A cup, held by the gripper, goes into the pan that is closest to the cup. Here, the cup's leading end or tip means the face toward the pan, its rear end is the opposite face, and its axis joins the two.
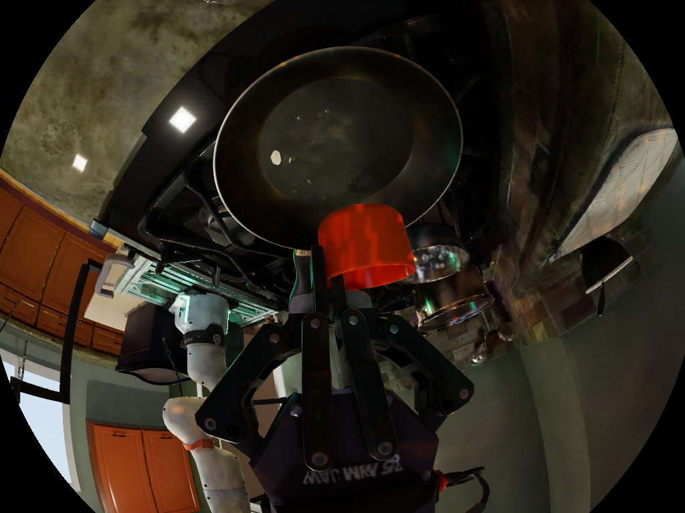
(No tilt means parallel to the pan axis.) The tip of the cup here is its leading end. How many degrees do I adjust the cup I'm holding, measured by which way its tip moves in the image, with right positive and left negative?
-6°

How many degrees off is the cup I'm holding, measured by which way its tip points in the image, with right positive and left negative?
6°

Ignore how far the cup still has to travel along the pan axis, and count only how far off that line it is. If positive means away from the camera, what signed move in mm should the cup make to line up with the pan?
+11 mm

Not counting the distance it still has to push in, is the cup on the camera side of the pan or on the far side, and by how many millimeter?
On the camera side, 11 mm.

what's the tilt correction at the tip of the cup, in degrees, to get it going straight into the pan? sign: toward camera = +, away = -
-12°

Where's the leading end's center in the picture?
(359, 222)

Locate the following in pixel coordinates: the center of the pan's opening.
(345, 178)

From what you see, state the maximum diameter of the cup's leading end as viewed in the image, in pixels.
80 px

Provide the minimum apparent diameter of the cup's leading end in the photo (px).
36 px

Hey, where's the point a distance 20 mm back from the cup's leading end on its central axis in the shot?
(365, 253)

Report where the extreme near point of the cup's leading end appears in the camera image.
(352, 203)

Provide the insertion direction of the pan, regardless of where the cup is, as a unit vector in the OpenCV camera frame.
[-0.19, -0.83, 0.52]

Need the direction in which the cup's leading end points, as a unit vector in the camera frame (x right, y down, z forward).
[-0.14, -0.94, 0.32]

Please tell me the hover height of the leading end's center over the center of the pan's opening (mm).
55 mm

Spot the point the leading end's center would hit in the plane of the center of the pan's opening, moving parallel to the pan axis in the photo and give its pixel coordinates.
(341, 167)

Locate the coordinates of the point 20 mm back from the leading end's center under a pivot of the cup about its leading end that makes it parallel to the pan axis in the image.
(367, 249)

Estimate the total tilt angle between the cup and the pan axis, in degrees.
13°
